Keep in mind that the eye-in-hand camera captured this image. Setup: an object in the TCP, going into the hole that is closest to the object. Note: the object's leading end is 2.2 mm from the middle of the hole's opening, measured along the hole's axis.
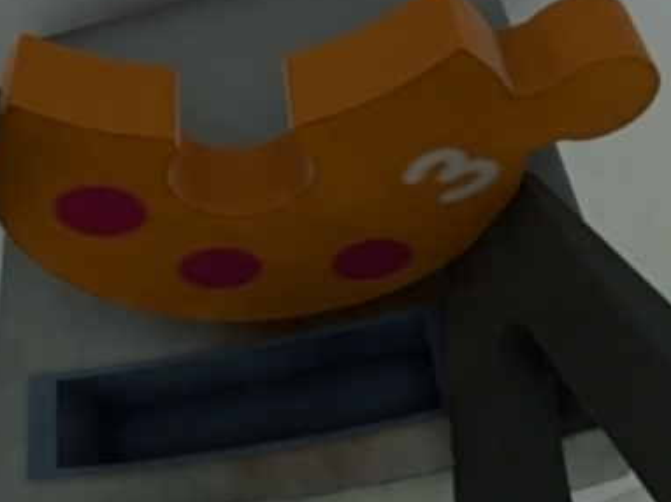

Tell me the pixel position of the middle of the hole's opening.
(234, 399)
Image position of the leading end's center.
(325, 280)
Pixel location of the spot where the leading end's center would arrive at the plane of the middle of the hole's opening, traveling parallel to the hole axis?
(330, 288)
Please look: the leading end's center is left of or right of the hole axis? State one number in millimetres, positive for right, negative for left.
11
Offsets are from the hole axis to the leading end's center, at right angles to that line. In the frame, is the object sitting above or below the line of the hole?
Above
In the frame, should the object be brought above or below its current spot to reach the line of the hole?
Below
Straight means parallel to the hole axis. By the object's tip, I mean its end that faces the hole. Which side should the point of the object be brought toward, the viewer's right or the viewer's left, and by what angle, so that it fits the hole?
The viewer's left, 1.6°
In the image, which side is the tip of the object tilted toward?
Right
